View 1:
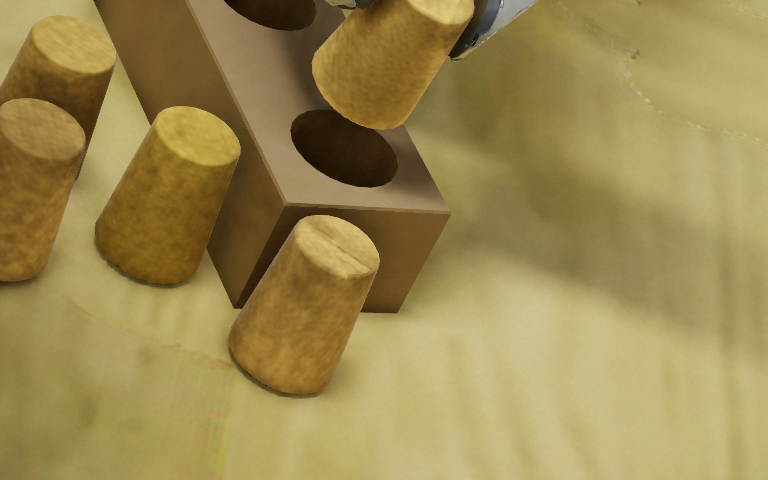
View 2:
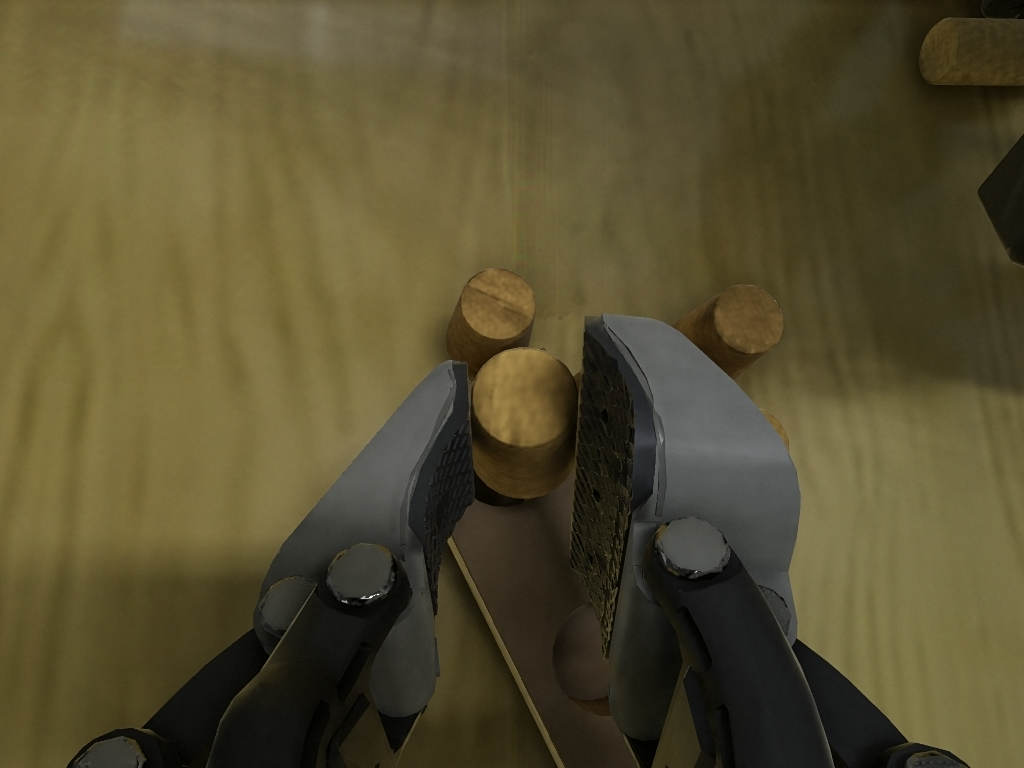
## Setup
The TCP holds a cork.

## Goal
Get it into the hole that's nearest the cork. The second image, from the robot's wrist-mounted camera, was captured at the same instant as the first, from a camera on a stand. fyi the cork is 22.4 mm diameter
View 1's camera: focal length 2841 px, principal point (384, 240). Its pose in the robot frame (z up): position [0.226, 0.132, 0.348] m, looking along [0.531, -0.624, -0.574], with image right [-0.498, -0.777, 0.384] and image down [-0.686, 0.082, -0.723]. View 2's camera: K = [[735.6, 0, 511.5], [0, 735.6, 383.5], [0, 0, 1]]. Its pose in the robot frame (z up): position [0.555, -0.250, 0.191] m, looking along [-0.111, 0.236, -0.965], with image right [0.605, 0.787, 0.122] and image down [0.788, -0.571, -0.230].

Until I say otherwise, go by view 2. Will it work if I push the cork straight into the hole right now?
No. Tilt the cork's tail end 7.4° to the right and 7.0° toward the bottom of the picture, pivoting on its lower end. Shift the cork 2.7 mm to the left. Then guide it straight in.
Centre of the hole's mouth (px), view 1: (344, 148)
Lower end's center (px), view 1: (359, 87)
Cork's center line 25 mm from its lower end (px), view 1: (422, 6)
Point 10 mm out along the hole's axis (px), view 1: (363, 111)
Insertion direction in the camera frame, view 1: [-0.38, 0.72, 0.57]
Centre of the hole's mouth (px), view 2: (502, 453)
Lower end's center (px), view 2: (523, 444)
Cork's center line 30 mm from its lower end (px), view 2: (524, 396)
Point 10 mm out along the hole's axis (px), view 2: (507, 446)
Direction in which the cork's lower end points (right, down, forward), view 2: [0.01, 0.35, 0.94]
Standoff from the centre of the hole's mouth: 14.8 mm
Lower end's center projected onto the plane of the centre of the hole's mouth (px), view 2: (514, 454)
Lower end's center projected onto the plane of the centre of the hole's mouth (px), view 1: (332, 142)
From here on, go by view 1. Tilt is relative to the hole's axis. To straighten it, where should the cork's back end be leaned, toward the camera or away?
It should be leaned away from the camera.
